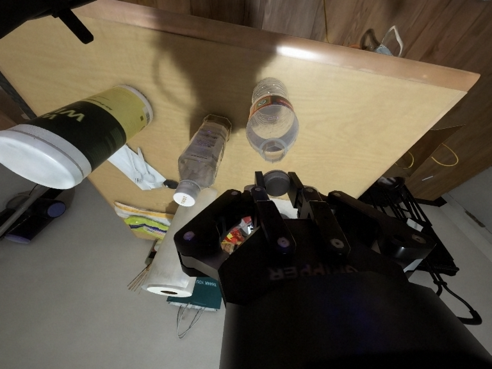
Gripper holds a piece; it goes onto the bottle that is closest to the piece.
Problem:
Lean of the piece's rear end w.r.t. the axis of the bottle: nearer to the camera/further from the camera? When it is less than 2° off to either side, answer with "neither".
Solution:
nearer
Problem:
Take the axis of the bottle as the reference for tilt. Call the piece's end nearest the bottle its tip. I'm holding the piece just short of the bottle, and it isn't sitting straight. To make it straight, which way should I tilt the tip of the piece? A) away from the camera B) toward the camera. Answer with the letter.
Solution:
B
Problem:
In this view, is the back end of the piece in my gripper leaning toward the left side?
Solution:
No
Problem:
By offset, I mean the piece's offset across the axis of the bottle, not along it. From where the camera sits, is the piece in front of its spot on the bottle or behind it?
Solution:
behind
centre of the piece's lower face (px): [275, 181]
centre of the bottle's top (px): [273, 154]
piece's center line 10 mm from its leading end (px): [276, 186]
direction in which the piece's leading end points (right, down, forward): [0.02, -0.58, 0.81]
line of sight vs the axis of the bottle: 35°
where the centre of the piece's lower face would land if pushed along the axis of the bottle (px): [274, 166]
